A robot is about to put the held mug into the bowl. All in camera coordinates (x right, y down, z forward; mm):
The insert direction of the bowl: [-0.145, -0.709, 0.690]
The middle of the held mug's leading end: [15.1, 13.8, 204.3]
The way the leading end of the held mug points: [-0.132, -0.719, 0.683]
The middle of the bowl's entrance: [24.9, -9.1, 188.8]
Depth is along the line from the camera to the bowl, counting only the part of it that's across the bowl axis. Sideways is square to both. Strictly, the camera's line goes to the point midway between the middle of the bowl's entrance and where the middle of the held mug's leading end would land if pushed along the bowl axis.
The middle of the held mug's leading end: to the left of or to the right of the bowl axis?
Left
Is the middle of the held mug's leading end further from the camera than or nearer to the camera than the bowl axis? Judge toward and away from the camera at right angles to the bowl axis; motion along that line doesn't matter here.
Further
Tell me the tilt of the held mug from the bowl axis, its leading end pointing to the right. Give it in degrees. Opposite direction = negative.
0.9
